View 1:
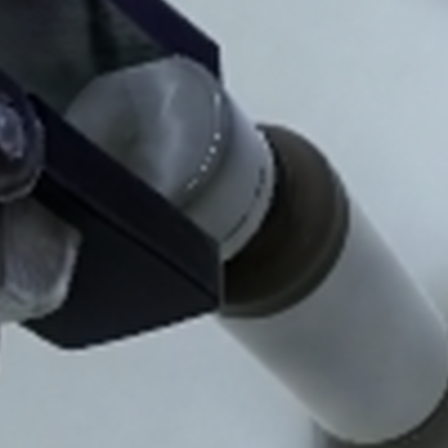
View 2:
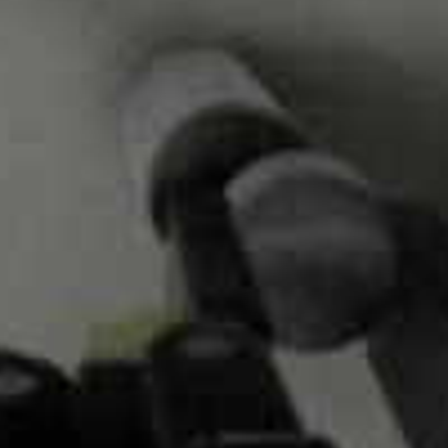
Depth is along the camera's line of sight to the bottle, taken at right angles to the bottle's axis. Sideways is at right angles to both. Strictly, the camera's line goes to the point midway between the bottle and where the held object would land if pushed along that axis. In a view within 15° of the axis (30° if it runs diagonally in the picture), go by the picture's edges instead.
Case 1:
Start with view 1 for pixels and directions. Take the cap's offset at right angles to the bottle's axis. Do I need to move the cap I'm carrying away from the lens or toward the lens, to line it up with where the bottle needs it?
I need to move it away from the lens.
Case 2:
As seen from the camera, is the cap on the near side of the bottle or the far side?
near
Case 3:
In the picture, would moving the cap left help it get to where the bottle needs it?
No
